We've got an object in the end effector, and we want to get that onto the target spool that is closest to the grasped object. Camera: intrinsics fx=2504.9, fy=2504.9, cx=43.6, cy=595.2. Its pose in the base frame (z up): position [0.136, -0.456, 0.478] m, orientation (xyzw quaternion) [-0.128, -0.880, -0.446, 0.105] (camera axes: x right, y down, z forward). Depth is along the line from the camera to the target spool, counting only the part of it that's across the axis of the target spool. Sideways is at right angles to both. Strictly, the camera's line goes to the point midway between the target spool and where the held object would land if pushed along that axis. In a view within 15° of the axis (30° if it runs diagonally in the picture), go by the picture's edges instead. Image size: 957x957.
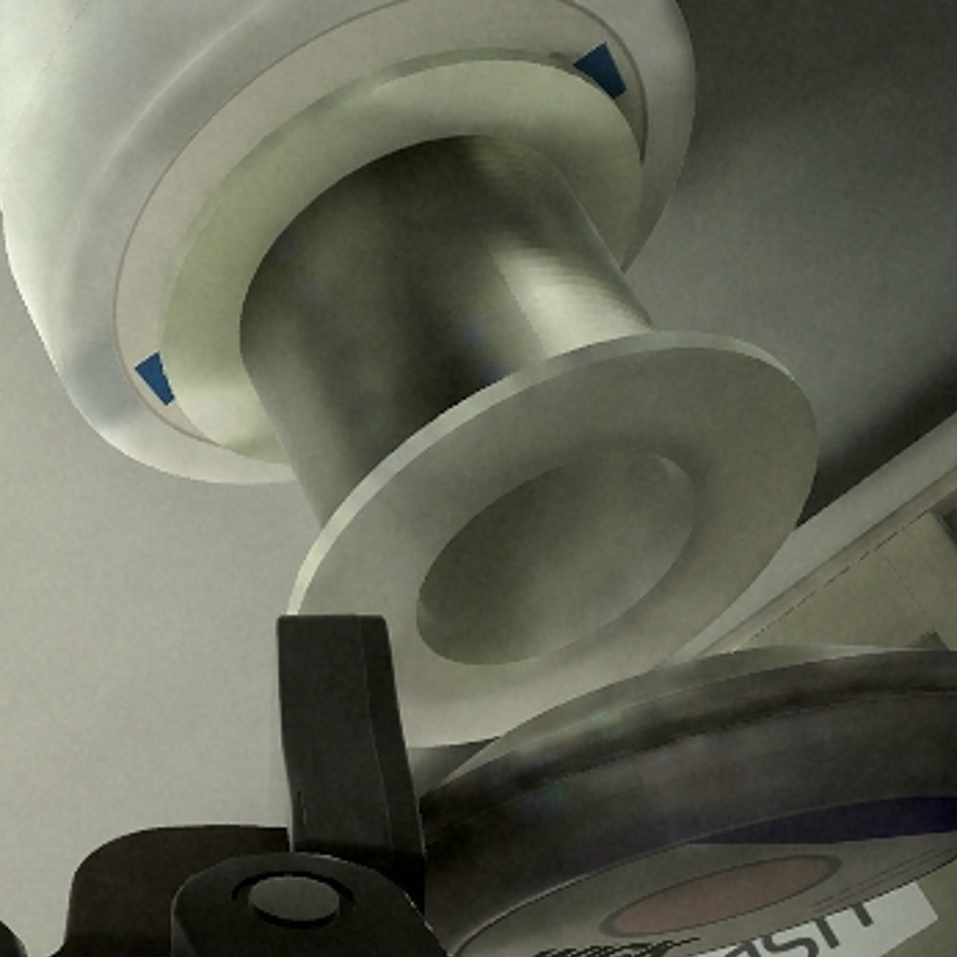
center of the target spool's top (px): (559,565)
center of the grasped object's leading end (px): (664,729)
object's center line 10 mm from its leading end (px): (713,877)
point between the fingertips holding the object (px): (662,750)
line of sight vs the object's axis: 75°
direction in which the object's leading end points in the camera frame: [-0.21, -0.91, 0.37]
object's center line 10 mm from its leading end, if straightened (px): (736,857)
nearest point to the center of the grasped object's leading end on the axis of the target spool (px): (703,822)
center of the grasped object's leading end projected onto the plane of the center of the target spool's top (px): (513,461)
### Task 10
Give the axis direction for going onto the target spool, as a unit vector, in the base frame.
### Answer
[0.00, 0.00, -1.00]
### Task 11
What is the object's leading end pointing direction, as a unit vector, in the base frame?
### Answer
[-0.12, -0.24, -0.96]
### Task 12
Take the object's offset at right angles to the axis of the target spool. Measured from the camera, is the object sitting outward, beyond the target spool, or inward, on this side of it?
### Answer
Inward
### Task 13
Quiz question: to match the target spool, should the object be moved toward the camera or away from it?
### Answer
Away from it
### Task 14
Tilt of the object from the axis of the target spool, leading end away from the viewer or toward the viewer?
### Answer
toward
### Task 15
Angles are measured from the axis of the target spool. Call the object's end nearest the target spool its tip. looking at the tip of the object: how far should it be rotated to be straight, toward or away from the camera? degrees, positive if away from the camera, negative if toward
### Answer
+11°
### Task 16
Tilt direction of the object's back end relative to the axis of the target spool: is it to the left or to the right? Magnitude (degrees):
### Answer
left, 11°
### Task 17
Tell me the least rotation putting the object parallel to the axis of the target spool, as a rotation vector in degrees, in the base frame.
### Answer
[14, -7, 0]
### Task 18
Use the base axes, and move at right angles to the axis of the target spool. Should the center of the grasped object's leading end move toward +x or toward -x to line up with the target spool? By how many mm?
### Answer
-x, 4 mm
